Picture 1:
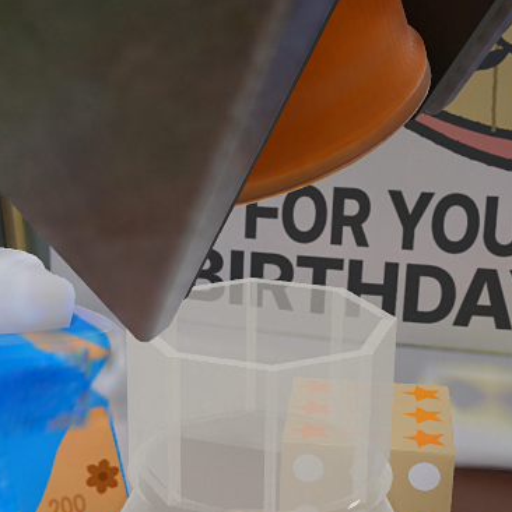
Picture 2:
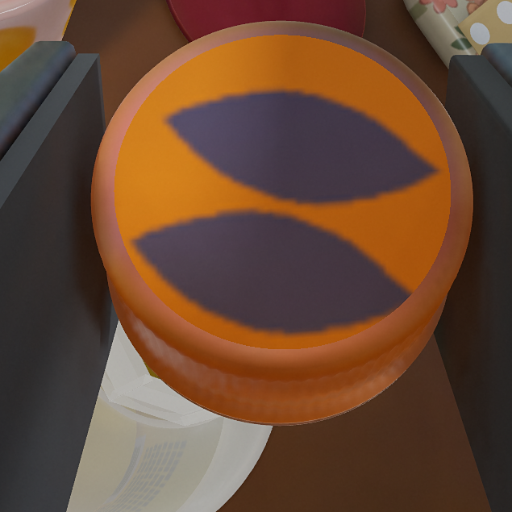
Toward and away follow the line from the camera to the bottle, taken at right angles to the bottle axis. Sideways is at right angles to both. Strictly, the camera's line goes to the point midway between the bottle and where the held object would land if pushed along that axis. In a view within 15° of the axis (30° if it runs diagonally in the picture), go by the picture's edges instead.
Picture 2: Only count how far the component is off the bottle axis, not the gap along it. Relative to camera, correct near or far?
Far

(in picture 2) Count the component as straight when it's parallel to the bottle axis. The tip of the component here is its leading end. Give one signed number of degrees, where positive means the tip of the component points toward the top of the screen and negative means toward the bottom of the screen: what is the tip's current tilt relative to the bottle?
-14

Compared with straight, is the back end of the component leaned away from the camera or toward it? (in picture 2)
Toward the camera
